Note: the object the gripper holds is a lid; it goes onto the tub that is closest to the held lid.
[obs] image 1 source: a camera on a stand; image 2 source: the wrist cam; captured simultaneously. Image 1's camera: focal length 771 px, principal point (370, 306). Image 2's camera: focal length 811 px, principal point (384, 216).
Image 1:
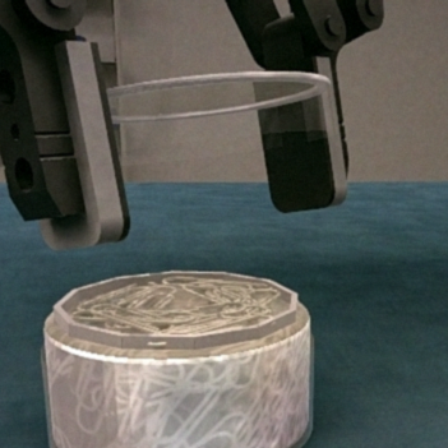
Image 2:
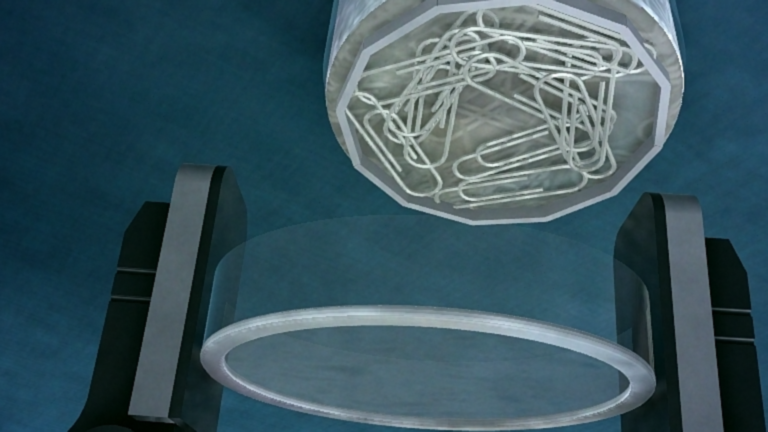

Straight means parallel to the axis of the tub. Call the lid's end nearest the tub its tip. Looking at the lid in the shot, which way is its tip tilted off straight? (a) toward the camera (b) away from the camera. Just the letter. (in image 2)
a
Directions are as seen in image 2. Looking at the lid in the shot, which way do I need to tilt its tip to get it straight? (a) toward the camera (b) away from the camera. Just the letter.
b
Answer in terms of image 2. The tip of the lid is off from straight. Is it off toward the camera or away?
toward
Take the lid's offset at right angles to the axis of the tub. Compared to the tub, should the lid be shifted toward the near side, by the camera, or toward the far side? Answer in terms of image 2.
Toward the near side, 1.7 mm.
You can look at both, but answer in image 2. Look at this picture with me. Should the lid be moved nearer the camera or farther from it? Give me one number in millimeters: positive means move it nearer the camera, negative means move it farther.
+1.7 mm
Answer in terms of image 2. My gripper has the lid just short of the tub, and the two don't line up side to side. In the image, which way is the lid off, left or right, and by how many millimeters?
Left, 10.6 mm
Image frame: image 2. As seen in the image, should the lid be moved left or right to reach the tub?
Right
